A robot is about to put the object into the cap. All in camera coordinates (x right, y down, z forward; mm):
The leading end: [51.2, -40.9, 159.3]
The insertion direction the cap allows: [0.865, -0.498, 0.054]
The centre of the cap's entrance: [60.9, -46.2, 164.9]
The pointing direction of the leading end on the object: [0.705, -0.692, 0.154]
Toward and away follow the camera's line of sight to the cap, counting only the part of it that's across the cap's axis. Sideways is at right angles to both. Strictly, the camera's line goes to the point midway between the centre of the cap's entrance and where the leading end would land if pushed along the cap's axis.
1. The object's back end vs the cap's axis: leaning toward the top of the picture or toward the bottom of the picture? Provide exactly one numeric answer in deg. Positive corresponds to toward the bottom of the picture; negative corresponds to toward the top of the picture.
14

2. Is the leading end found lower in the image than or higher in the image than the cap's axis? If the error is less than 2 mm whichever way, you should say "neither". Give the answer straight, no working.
neither

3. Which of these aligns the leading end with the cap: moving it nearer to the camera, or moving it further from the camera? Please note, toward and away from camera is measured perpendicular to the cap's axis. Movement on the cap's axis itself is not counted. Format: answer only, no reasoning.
Further

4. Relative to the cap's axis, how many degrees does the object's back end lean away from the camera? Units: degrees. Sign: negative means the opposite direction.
-7
